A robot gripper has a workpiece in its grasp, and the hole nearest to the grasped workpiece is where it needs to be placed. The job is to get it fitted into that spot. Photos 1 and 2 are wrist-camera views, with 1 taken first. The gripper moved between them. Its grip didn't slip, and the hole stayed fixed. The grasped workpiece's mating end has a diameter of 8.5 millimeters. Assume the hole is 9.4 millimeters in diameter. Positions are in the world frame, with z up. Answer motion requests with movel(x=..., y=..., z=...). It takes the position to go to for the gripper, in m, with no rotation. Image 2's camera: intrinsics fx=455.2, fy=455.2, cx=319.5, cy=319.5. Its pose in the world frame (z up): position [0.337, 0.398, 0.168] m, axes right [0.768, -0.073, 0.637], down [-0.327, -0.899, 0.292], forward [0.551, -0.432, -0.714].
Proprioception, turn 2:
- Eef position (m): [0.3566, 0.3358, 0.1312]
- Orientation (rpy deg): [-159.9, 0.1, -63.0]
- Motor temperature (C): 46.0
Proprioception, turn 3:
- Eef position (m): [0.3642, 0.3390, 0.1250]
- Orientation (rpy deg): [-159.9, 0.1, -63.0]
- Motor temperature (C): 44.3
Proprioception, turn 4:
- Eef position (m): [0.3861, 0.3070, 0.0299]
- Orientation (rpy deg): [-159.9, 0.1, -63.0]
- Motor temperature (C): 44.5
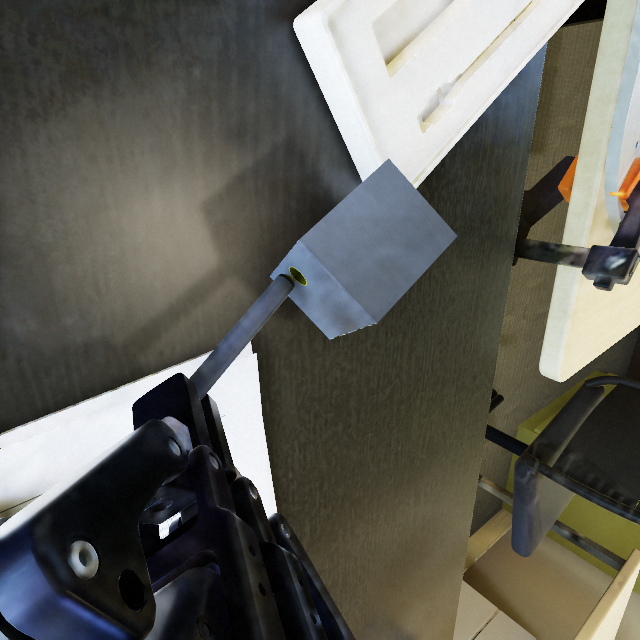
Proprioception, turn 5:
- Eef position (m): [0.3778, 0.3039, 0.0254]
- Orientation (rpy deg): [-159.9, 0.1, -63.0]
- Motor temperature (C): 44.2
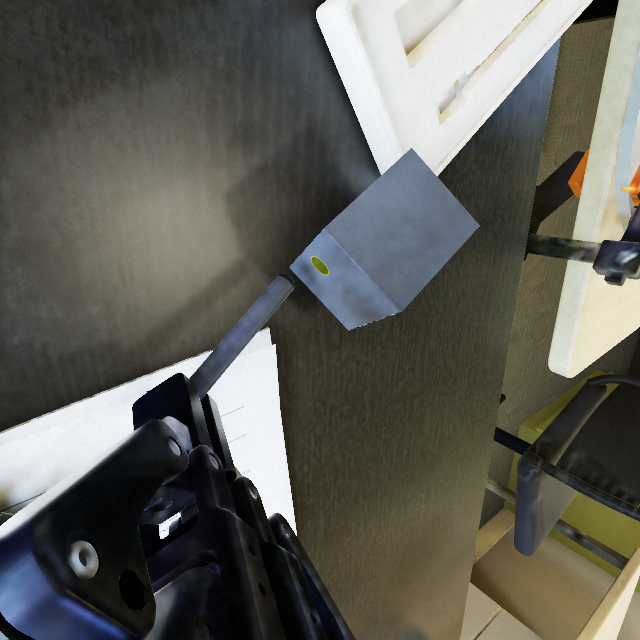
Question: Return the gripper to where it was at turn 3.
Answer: movel(x=0.3642, y=0.3390, z=0.1250)
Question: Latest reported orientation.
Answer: [-159.9, 0.1, -63.0]
